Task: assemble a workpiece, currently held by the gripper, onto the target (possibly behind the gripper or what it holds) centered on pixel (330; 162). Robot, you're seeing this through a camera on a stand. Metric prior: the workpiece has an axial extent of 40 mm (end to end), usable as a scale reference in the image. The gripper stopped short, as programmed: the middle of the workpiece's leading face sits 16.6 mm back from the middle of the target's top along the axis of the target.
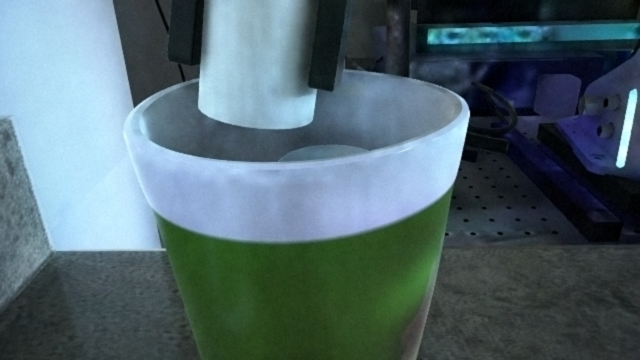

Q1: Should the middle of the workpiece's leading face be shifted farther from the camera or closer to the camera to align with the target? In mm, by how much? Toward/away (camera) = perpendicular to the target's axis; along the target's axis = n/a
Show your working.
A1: Bottom at [256, 111], target at [330, 162]
Gap along the axis ≈ 16.6 mm
Pushed straight on, it lands at [260, 161]
Its miss has a component of 4.2 px farther from the camera
Scale that way ≈ 1.23 px/mm
Offset = 4.2 / 1.23 = 3.4 mm
Answer: Closer, 3.4 mm
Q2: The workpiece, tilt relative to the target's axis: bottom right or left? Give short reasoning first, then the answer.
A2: Bottom at [256, 111]
30 mm back along its center line: [266, 8]
If it were straight, that would be at [248, 7]
The difference has a component of 18.1 px right
At about 3.6 px/mm, that's 18.1 / 3.6 = 5.0 mm
Its top leans asin(5.0 / 30) = 10° that way, so its bottom points left
Answer: Left
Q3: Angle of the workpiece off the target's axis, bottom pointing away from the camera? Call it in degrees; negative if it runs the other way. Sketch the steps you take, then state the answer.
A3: If it were straight, the workpiece would be seen about 73° from end-on
It's seen about 74° from end-on
Its top leans 74 - 73 = 1° farther from the camera, so its bottom points closer to the camera
Answer: -1
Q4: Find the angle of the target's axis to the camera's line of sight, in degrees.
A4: 67°
